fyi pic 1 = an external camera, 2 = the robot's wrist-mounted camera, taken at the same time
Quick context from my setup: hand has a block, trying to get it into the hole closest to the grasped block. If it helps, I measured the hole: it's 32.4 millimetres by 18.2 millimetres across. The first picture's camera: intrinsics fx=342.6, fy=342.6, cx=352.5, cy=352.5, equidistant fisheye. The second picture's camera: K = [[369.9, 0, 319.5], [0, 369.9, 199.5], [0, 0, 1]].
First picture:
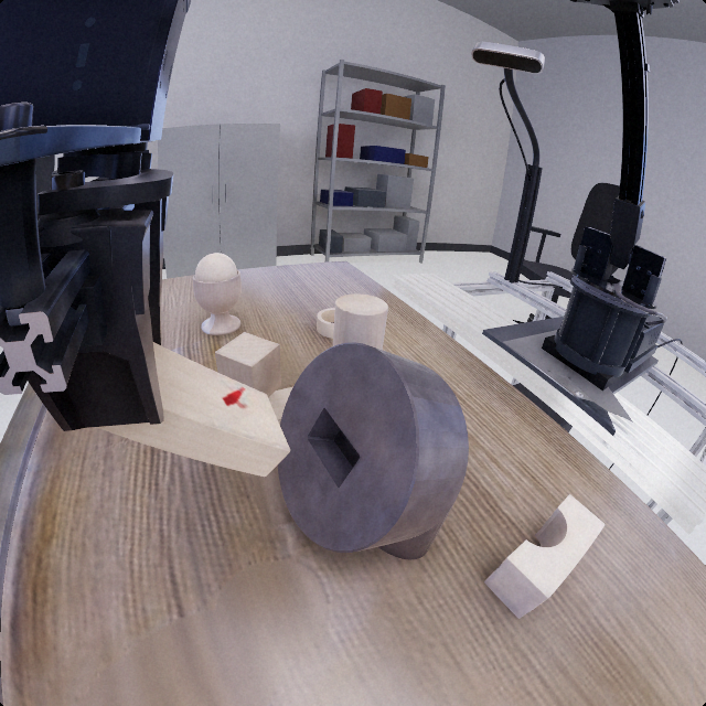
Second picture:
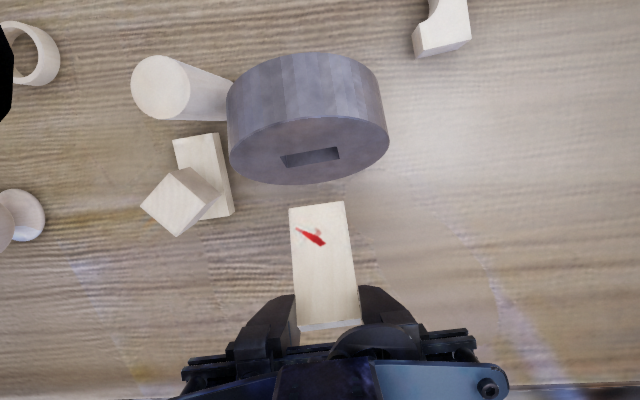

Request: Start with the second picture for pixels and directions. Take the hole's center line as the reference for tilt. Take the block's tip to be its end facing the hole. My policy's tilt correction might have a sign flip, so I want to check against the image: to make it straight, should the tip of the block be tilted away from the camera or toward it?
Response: The tip should be tilted toward the camera.
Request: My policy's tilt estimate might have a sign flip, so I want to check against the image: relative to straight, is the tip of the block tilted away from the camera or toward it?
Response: The tip is tilted away from the camera.
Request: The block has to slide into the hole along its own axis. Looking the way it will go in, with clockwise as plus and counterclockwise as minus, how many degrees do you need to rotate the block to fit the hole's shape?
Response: -5°
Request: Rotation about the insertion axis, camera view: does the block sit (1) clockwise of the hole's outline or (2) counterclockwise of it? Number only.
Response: 1
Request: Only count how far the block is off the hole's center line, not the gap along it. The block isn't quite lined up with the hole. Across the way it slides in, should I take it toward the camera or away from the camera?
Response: away
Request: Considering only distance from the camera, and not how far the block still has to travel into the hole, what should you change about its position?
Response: Move it farther from the camera
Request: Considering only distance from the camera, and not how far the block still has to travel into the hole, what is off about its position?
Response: It is too close to the camera
